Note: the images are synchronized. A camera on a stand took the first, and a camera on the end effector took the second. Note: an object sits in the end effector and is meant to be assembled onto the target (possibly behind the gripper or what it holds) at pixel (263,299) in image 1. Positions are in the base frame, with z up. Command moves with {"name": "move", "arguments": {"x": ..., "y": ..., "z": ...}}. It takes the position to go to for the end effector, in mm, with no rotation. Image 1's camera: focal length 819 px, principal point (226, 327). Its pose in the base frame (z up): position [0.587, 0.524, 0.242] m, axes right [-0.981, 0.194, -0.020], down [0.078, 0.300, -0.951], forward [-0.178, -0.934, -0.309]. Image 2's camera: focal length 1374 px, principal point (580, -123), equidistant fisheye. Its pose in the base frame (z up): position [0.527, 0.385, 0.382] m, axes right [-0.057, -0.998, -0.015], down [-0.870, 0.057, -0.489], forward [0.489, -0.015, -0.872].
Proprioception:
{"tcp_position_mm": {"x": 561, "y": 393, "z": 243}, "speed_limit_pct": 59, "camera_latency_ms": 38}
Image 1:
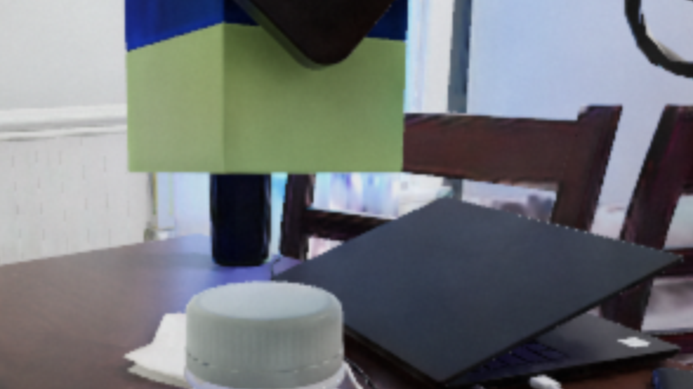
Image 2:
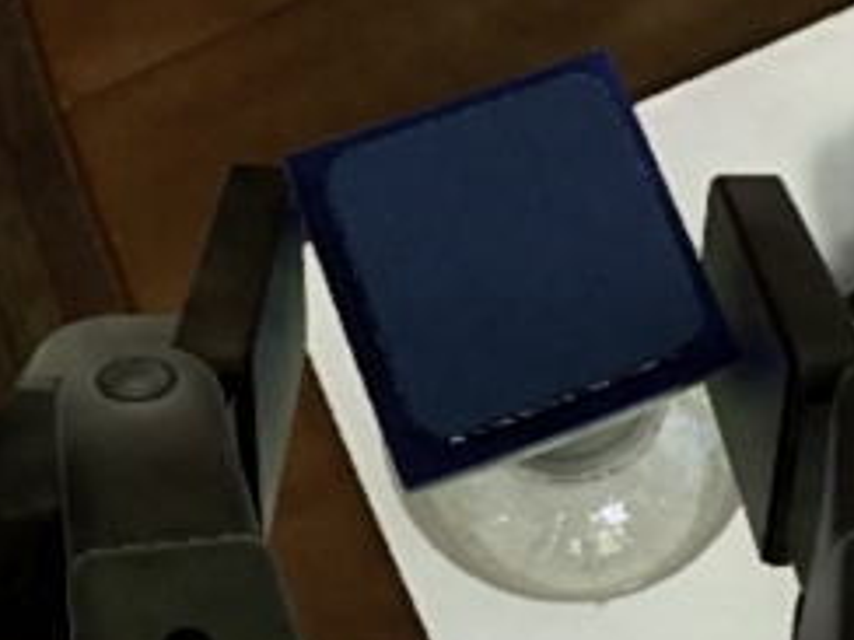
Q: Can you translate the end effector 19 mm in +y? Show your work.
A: Now at {"x": 561, "y": 393, "z": 243}
Move by {"x": 0, "y": 19, "z": 0}
x: 561 + 0 = 561
y: 393 + 19 = 412
z: 243 + 0 = 243
=> {"name": "move", "arguments": {"x": 561, "y": 412, "z": 243}}
